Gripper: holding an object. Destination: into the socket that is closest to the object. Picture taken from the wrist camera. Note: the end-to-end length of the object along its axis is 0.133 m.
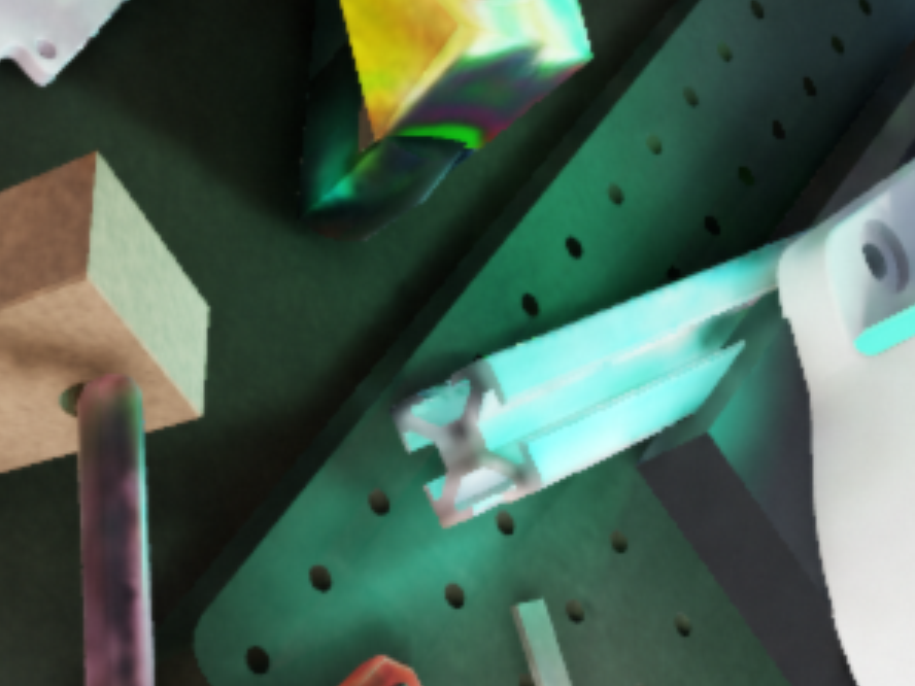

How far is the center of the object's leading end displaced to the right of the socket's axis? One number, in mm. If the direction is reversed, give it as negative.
2.0
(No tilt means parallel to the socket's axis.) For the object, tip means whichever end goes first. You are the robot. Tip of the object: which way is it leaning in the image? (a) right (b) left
b
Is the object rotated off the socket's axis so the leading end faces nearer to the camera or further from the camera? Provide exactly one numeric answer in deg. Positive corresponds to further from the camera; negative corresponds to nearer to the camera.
-5
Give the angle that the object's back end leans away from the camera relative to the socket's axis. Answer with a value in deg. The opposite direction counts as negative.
5
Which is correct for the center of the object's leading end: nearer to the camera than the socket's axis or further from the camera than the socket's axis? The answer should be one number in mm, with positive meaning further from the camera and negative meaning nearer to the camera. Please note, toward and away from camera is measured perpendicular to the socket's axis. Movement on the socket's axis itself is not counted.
-8.9
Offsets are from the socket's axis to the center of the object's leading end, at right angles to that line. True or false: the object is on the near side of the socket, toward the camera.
True
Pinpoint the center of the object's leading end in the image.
[109, 385]
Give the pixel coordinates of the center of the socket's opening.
[94, 401]
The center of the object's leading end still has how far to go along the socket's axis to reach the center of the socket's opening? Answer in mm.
3.3 mm
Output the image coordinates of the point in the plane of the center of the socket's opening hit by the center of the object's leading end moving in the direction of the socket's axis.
[111, 365]
